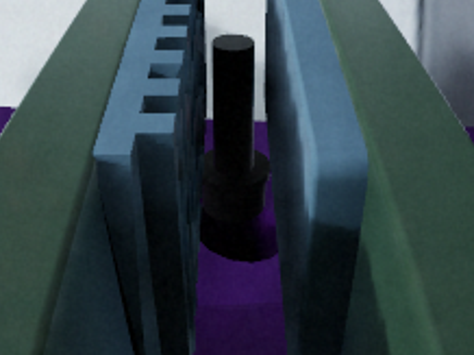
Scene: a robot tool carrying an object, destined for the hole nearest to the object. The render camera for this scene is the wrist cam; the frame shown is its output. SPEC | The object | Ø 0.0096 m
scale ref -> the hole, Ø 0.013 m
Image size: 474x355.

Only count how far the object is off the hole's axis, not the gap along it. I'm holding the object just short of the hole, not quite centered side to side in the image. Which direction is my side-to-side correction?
Rightward.
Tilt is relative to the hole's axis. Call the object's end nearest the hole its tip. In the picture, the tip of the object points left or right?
right
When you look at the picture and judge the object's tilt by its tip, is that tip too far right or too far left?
The tip is too far right.
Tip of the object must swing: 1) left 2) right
1
